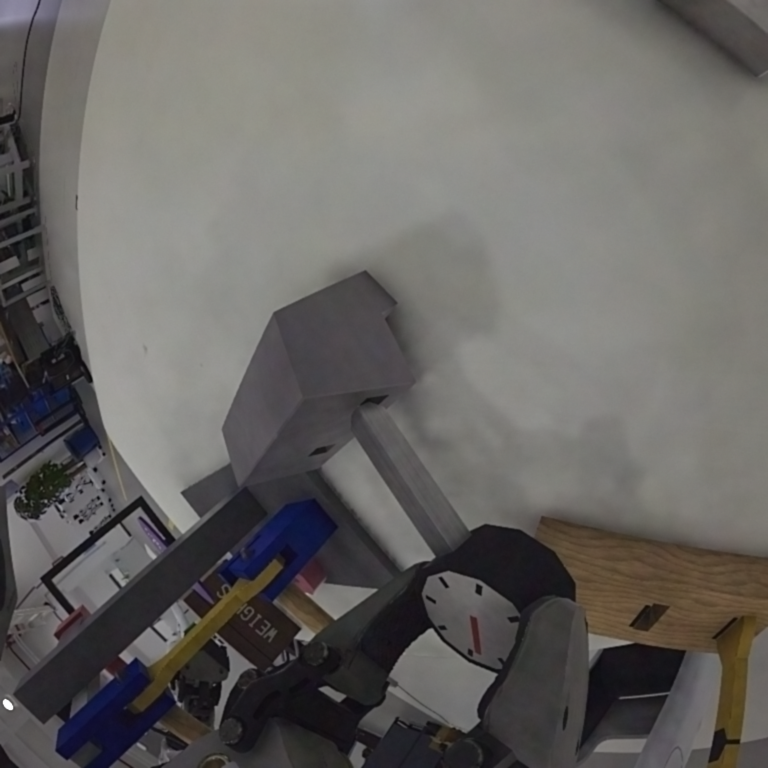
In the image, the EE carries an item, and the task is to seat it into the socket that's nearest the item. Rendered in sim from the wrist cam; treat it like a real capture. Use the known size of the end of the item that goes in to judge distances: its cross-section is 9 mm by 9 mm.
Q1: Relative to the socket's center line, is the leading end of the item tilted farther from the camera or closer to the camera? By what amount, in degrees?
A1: 2° closer

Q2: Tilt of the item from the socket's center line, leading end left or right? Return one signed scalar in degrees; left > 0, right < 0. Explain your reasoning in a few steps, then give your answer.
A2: Leading end at (360,407)
50 mm back along its center line: (454,546)
If it were straight, that would be at (428,561)
The difference has a component of 29.5 px right
At about 3.51 px/mm, that's 29.5 / 3.51 = 8.4 mm
Its rear end leans asin(8.4 / 50) = 10° that way, so its leading end points left
Final answer: 10

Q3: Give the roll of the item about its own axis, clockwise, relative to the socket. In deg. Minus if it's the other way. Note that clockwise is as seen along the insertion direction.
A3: -4

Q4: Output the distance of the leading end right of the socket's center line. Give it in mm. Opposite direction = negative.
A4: -3.8

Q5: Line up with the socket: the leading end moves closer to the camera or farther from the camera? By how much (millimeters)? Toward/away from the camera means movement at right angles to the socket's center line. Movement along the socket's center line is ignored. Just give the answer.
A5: 9.5 mm farther

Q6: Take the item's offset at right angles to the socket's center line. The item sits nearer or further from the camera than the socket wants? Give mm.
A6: Nearer, 9.5 mm.
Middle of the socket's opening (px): (371,403)
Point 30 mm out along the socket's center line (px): (408,486)
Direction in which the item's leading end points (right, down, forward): [-0.55, -0.79, 0.28]
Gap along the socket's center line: 2.9 mm
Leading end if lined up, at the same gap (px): (374,411)
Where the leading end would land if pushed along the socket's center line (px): (356,399)
